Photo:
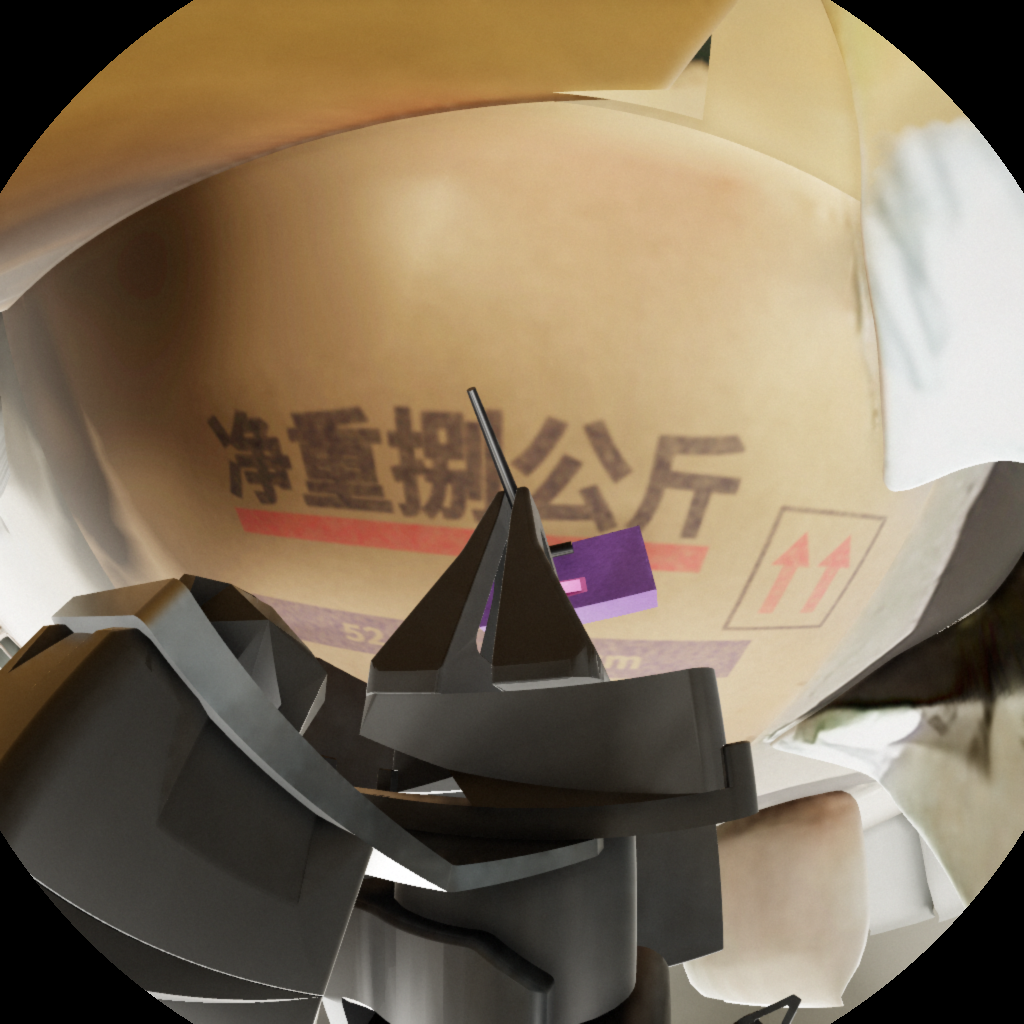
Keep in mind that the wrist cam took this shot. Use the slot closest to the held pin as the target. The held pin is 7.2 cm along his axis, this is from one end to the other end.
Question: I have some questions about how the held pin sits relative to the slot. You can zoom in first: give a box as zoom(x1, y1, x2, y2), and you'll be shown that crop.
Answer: zoom(410, 400, 700, 690)
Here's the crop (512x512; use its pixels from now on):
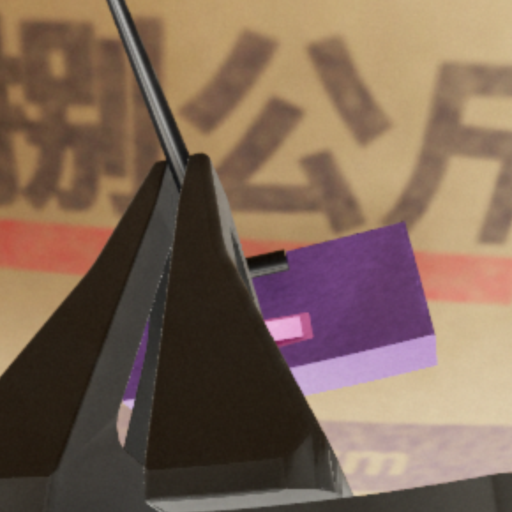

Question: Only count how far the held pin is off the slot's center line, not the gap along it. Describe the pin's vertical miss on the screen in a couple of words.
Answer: Too far up

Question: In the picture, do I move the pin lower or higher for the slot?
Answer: Move it lower in the picture.

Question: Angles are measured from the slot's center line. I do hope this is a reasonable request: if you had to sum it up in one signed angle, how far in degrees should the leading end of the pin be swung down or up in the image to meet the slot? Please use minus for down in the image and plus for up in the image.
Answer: +16°

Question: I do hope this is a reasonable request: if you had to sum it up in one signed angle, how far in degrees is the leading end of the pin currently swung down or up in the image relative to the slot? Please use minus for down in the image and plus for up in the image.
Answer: -16°

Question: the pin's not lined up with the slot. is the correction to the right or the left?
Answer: to the left

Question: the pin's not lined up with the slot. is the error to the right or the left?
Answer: to the right

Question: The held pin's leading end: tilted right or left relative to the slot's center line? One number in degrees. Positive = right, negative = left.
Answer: -1
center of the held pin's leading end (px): (226, 280)
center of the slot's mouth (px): (243, 340)
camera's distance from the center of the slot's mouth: 18.1 cm
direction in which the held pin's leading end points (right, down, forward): [0.30, 0.74, 0.61]
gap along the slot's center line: 24.6 mm
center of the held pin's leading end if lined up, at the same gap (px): (213, 298)
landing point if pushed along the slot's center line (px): (254, 324)
